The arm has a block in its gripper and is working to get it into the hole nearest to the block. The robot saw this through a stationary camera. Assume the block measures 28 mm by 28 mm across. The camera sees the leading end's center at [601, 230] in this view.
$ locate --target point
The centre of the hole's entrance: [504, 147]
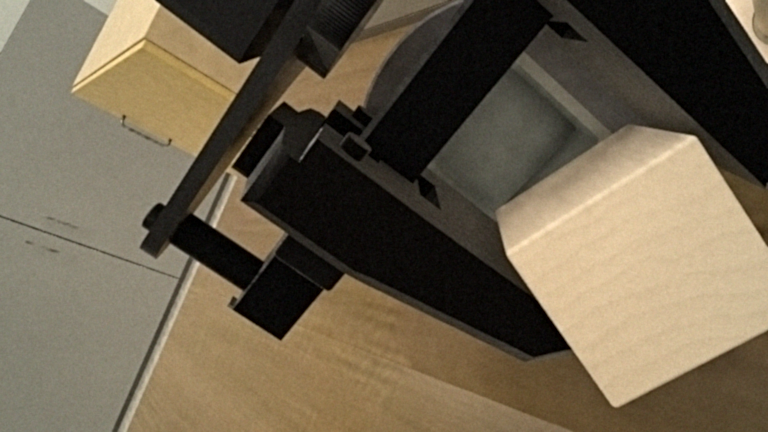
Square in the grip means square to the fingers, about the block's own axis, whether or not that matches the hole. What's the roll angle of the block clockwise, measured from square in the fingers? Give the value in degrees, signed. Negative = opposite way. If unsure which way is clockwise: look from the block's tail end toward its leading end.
15

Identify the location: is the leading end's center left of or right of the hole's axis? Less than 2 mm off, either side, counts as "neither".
right

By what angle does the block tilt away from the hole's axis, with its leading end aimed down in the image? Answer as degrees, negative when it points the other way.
5

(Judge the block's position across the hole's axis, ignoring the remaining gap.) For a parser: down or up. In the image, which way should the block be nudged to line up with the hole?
up

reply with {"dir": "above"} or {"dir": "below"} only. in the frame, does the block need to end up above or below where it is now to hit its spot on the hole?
{"dir": "above"}

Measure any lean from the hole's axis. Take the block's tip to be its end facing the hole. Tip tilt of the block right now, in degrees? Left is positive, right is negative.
-6°

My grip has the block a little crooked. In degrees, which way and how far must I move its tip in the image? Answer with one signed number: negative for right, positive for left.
6°

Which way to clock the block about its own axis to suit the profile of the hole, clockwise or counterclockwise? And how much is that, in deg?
counterclockwise, 13°

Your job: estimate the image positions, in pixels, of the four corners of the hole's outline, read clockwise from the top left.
[502, 48], [600, 139], [505, 235], [410, 154]

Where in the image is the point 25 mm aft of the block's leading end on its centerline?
[646, 274]

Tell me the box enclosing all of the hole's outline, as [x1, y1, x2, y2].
[410, 48, 600, 235]

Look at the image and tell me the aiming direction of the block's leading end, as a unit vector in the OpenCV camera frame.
[0.14, -0.22, 0.97]

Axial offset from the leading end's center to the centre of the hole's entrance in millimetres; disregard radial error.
Hard to tell when looking along the axis: roughly 14 to 28 mm. A look from the side would settle it.

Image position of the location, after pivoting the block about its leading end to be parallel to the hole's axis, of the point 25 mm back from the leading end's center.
[662, 290]

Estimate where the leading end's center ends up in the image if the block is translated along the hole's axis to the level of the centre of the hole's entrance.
[563, 193]
